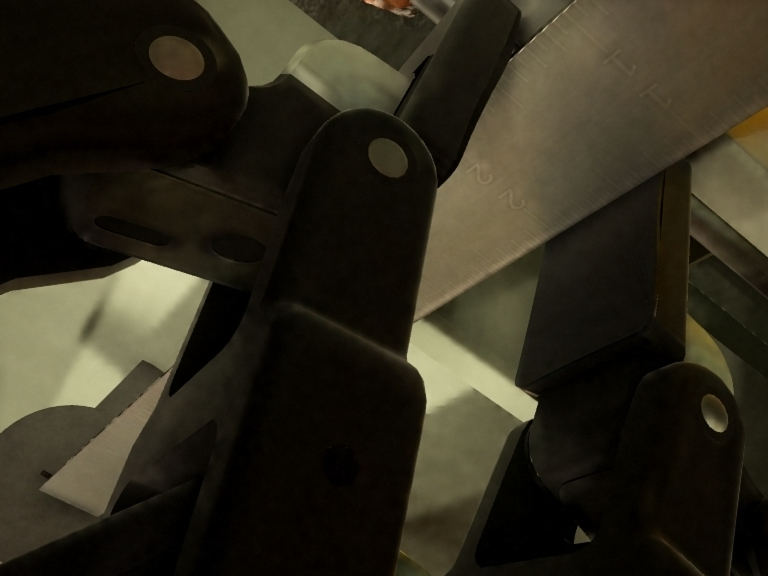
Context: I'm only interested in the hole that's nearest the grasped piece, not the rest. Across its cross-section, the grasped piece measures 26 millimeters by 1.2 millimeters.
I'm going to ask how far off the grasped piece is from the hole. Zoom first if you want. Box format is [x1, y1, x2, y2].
[0, 410, 160, 570]
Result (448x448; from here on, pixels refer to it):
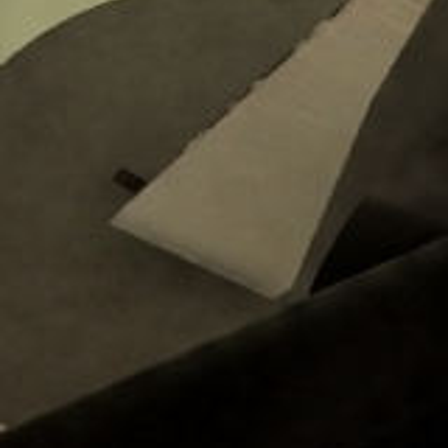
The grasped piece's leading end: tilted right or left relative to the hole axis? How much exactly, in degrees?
Left, 3 deg
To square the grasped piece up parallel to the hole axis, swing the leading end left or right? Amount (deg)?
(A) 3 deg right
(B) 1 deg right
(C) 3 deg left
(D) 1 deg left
A
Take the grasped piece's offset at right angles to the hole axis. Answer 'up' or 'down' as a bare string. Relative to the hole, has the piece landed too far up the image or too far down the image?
down
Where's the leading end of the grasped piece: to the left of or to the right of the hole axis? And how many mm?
Left, 0.3 mm
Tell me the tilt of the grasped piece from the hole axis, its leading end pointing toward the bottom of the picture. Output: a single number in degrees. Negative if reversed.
-1
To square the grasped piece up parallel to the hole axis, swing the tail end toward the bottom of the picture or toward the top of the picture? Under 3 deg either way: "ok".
ok
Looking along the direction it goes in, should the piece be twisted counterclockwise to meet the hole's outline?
No.
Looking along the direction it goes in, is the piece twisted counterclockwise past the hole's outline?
Yes.
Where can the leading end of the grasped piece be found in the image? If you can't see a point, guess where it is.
(193, 258)
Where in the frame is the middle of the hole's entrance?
(198, 221)
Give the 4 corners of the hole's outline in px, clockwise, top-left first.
(121, 166), (282, 261), (273, 275), (111, 180)
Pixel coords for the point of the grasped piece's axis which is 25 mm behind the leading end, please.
(238, 224)
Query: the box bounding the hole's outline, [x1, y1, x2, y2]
[111, 166, 282, 275]
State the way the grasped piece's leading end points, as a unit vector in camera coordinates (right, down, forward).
[-0.57, 0.40, 0.72]
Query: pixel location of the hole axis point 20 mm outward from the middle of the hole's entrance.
(226, 189)
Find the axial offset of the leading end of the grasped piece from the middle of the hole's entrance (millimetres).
5.4 mm
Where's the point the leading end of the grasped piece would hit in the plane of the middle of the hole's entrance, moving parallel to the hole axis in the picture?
(185, 266)
